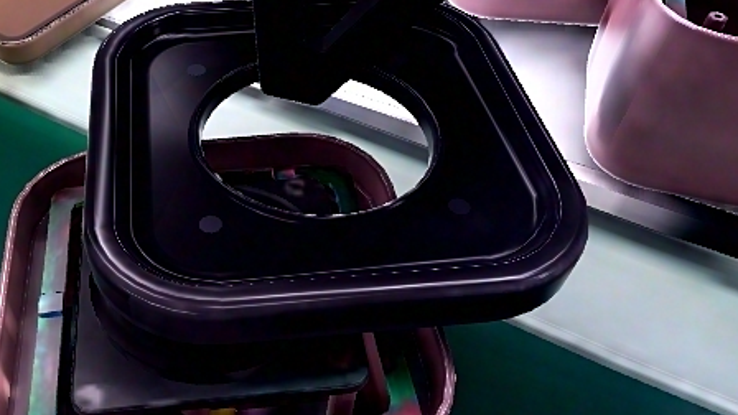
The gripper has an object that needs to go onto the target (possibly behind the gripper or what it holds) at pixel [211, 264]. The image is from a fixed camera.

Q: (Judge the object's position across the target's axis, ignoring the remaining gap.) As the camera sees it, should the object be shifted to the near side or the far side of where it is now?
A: the near side

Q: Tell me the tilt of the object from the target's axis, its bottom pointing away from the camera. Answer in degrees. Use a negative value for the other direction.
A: 1

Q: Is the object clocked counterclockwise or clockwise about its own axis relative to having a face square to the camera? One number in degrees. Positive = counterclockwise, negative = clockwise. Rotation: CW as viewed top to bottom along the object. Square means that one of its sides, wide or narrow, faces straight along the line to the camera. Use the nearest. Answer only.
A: 14

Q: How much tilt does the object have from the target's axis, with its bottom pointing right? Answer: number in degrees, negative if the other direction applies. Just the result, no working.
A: -1

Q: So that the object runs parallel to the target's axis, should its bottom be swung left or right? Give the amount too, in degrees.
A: right, 1 degree

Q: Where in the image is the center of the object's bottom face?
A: (313, 149)

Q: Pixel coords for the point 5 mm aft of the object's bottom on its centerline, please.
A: (315, 130)

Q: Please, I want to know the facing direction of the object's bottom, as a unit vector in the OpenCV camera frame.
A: [-0.01, 0.62, 0.78]

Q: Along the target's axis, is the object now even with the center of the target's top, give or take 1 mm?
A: no

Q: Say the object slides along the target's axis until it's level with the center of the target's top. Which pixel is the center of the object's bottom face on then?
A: (311, 177)

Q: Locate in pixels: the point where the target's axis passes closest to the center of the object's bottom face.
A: (208, 237)

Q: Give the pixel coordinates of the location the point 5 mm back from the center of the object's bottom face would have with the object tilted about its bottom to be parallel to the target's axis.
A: (315, 130)
